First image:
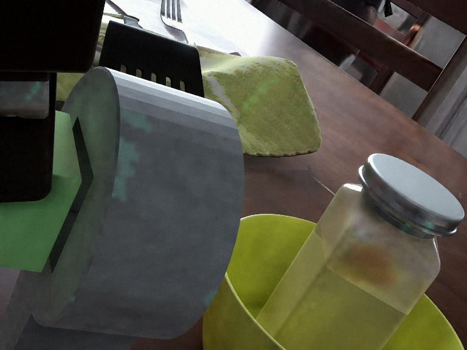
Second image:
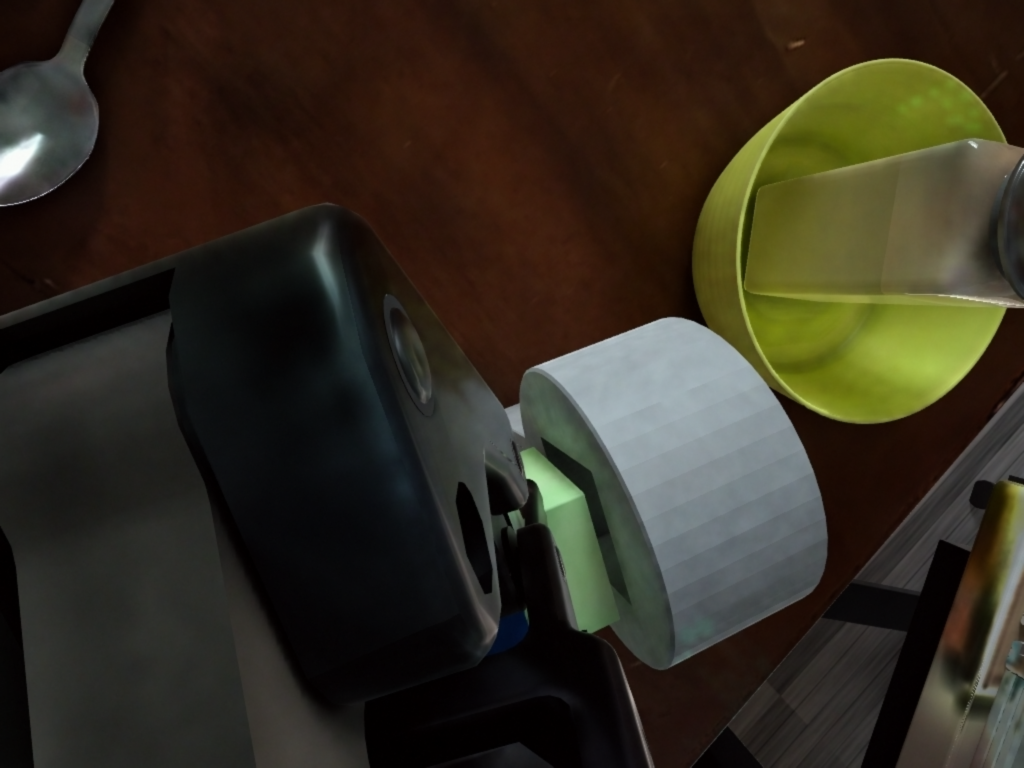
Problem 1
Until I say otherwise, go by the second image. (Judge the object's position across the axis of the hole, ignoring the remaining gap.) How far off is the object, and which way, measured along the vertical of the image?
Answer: 2 mm toward the bottom
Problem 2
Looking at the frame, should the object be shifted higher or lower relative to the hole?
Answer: Higher
